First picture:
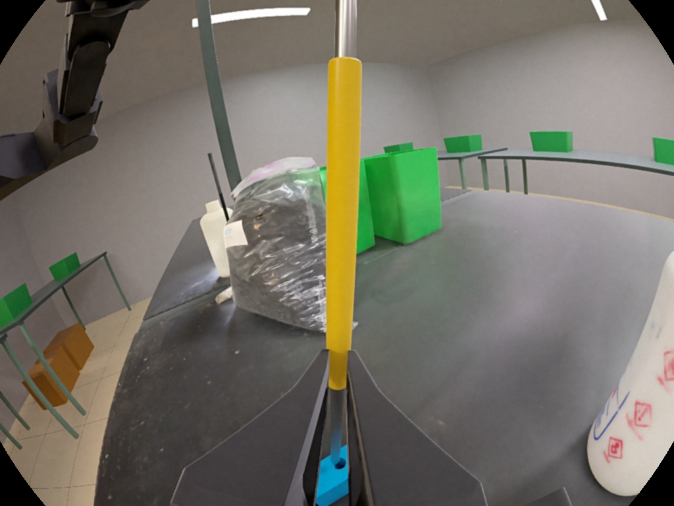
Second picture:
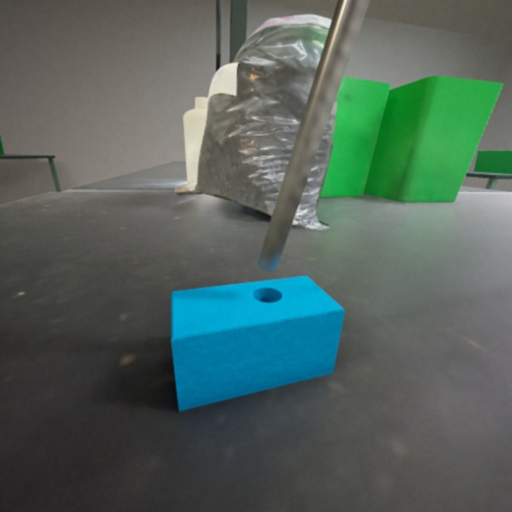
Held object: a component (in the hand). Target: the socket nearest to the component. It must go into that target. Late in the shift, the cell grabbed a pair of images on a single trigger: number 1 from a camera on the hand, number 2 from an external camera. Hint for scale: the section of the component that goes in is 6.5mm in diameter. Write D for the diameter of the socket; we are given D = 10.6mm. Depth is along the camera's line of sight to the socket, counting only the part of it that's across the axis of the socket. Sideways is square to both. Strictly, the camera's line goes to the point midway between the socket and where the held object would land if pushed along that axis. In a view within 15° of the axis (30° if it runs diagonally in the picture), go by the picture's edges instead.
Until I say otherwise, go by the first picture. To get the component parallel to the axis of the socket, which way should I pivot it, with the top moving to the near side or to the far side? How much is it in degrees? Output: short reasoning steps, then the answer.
Bottom at [335, 460]
50 mm back along its center line: [336, 428]
If it were straight, that would be at [315, 427]
The difference has a component of 8.5 px to the near side
At about 1.37 px/mm, that's 8.5 / 1.37 = 6.2 mm
Its top leans asin(6.2 / 50) = 7° that way, so its bottom points to the far side
Final answer: 7° to the far side
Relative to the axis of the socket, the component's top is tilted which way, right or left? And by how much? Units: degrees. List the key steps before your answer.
Bottom at [335, 460]
50 mm back along its center line: [336, 428]
If it were straight, that would be at [315, 427]
The difference has a component of 17.7 px right
At about 1.71 px/mm, that's 17.7 / 1.71 = 10.4 mm
Its top leans asin(10.4 / 50) = 12° that way, so its bottom points left
Final answer: 12° right
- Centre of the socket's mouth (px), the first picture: [339, 463]
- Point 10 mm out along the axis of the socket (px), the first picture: [336, 458]
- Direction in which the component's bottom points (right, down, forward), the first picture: [-0.02, 0.93, 0.38]
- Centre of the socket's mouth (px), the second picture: [267, 294]
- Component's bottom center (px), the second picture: [266, 267]
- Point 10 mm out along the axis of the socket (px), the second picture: [268, 269]
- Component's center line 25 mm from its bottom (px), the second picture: [290, 193]
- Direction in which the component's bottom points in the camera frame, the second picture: [-0.26, 0.86, 0.43]
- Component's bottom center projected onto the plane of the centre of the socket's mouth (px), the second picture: [264, 297]
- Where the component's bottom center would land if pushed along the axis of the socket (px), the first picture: [338, 466]
